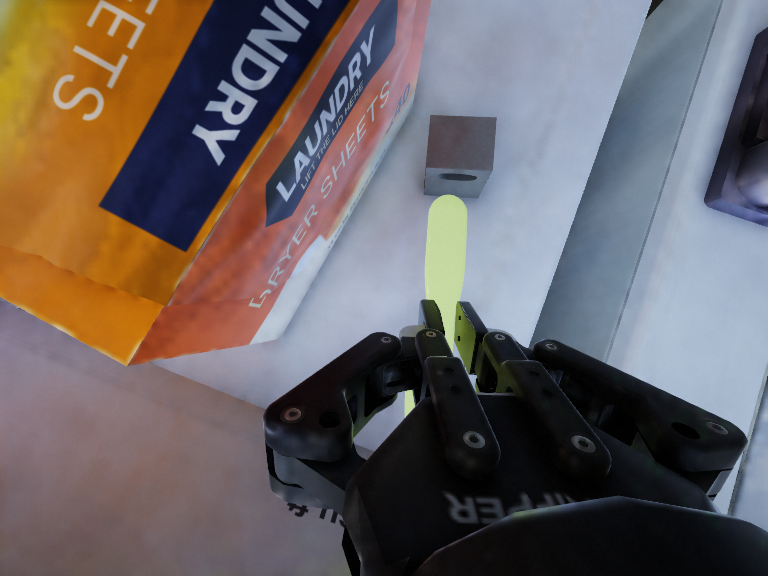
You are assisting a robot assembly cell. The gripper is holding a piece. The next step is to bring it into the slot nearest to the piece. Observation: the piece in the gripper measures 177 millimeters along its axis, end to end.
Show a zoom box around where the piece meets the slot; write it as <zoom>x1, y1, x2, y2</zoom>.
<zoom>360, 160, 570, 370</zoom>
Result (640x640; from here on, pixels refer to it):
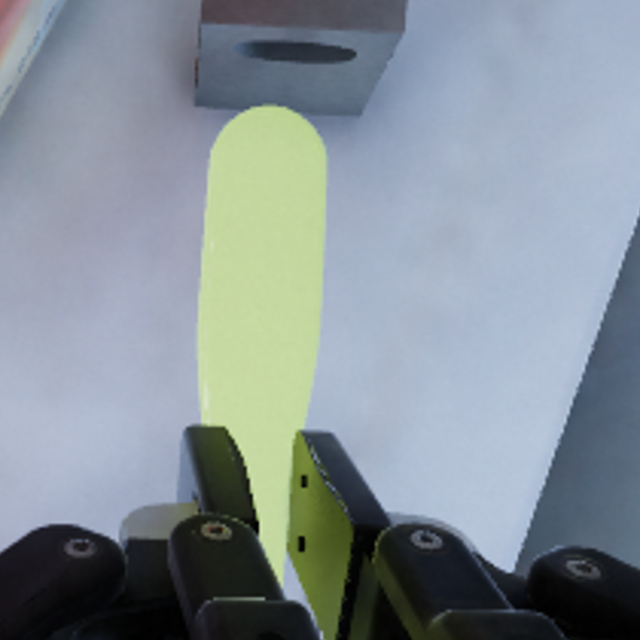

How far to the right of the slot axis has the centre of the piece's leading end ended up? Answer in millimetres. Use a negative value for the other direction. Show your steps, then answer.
Leading end at [272, 107], slot at [294, 52]
Gap along the axis ≈ 11.7 mm
Pushed straight in, it lands at [277, 47]
Its miss has a component of 17.3 px to the left
Scale that way ≈ 5.37 px/mm
Offset = 17.3 / 5.37 = 3.2 mm
So: -3.2

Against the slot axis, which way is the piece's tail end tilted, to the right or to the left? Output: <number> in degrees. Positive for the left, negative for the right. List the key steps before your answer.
Leading end at [272, 107]
50 mm back along its center line: [251, 369]
If it were straight, that would be at [249, 369]
The difference has a component of 1.8 px to the right
At about 5.56 px/mm, that's 1.8 / 5.56 = 0.3 mm
Its tail end leans asin(0.3 / 50) = 0° that way
So: 0

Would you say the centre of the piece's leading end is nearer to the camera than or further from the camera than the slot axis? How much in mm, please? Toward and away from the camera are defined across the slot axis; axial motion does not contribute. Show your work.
Leading end at [272, 107], slot at [294, 52]
Gap along the axis ≈ 11.7 mm
Pushed straight in, it lands at [277, 47]
Its miss has a component of 4.2 px nearer to the camera
Scale that way ≈ 2.42 px/mm
Offset = 4.2 / 2.42 = 1.7 mm
So: 1.7 mm nearer
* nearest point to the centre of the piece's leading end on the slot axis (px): [289, 111]
